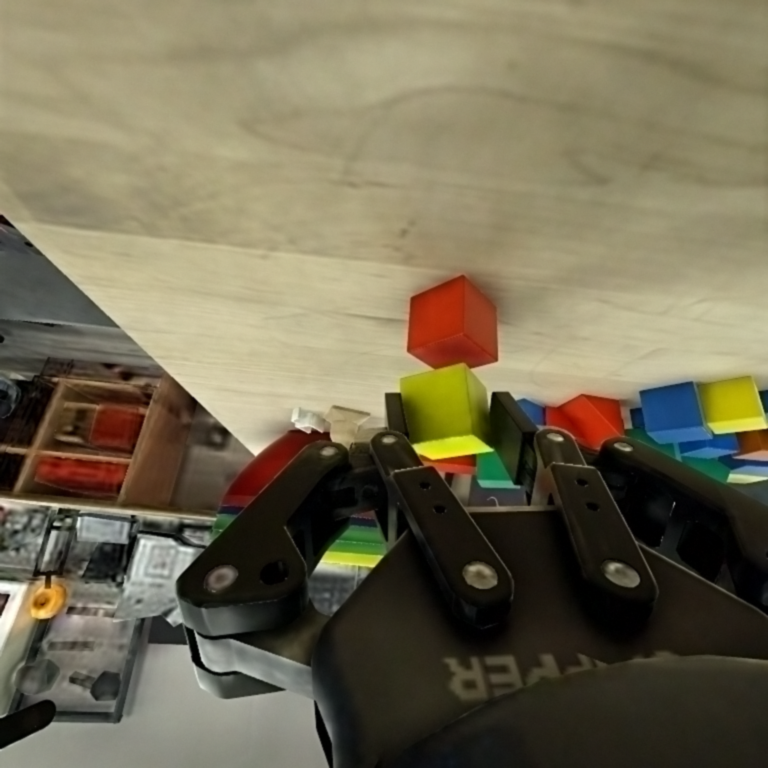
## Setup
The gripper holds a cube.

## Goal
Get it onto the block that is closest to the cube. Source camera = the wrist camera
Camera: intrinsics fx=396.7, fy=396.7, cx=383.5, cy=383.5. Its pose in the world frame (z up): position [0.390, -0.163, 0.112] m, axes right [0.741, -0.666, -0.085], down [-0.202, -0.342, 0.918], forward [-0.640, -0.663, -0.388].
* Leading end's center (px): (444, 382)
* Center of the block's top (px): (452, 357)
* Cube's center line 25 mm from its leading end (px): (449, 438)
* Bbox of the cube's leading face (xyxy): [398, 361, 486, 399]
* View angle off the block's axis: 63°
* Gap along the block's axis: 12.1 mm
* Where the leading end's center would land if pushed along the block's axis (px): (444, 357)
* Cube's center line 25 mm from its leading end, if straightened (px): (442, 438)

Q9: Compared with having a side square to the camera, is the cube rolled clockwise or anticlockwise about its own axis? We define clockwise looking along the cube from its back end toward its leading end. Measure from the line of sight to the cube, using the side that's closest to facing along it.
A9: Anticlockwise

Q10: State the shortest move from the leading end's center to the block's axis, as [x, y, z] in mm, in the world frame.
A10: [3.0, -1.7, 0.0]

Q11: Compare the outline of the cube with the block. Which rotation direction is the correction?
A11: Counterclockwise

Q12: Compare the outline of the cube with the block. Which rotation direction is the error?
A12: Clockwise

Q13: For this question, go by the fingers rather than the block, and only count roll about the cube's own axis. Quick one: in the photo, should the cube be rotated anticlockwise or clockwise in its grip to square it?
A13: It should be rotated clockwise in its grip.

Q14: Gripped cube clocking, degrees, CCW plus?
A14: +31°

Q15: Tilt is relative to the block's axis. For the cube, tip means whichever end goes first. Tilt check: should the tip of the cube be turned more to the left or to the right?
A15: right

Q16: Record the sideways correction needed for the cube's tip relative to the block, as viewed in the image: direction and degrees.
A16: Right, 6°

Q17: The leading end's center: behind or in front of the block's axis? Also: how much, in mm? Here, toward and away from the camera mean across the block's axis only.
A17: Behind, 0.3 mm

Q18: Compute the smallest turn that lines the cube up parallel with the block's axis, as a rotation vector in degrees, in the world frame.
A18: [-4, -5, 0]
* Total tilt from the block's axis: 6°
